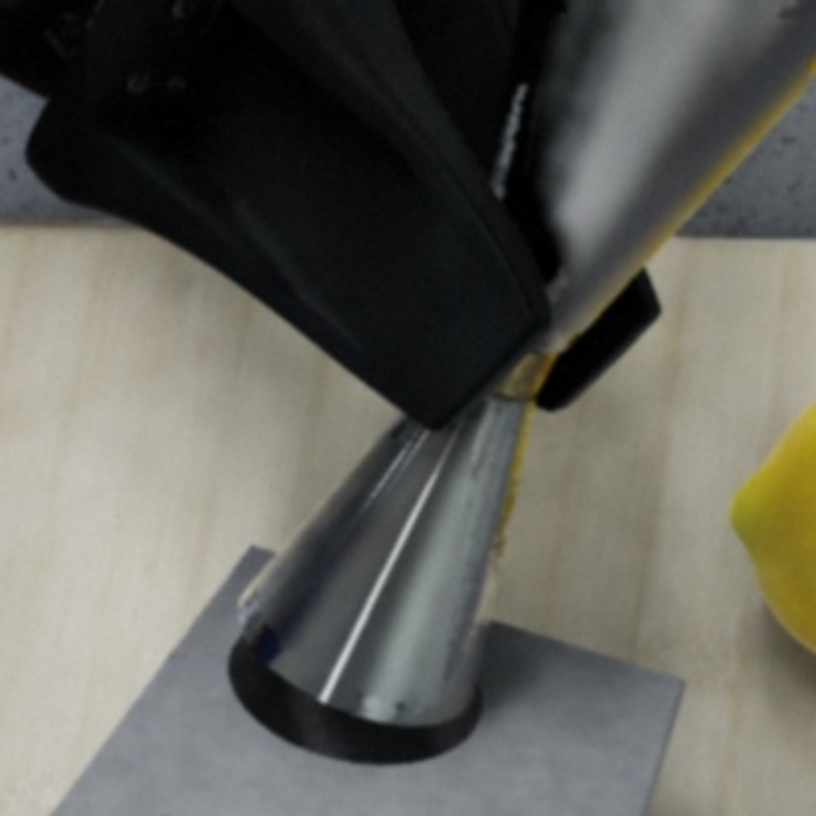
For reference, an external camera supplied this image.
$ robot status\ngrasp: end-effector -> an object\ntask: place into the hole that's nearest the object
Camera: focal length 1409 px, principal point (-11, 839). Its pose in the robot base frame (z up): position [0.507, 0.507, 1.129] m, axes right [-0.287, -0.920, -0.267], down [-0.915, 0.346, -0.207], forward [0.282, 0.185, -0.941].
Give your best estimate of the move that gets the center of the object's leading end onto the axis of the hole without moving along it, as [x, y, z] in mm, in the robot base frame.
[-1.7, -0.5, 0.7]

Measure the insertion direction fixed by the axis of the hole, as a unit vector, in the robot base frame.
[-0.44, 0.41, -0.80]

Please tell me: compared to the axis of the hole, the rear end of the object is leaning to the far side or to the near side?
Far side

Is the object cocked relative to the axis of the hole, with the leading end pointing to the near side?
Yes

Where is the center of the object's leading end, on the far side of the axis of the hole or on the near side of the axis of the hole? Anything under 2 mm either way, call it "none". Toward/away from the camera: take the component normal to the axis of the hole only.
none

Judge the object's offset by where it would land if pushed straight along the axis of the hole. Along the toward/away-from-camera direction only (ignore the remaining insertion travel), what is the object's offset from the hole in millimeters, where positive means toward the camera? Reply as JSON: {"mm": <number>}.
{"mm": -1.4}

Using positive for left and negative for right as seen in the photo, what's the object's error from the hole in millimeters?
+1.3 mm

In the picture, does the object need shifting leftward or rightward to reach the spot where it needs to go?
It needs shifting rightward.

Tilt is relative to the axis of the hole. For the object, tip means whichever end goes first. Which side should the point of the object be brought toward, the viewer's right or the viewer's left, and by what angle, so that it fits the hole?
The viewer's right, 10°

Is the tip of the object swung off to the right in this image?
No.

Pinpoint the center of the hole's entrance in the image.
(354, 680)

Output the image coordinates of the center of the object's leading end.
(355, 646)

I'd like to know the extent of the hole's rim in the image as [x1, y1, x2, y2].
[228, 606, 482, 765]

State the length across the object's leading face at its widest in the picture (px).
253 px

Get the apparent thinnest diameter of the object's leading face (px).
123 px

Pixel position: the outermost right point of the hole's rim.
(482, 710)

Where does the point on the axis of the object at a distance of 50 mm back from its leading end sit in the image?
(497, 365)

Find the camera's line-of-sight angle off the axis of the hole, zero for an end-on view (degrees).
53 degrees

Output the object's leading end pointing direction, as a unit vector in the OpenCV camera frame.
[-0.23, 0.71, 0.66]

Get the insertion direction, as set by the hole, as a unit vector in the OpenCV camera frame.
[-0.03, 0.71, 0.71]

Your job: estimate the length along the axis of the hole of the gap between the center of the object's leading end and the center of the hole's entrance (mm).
5.8 mm

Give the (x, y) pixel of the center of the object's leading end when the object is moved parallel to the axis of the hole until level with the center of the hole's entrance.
(348, 674)

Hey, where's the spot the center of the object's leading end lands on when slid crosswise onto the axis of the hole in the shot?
(362, 652)
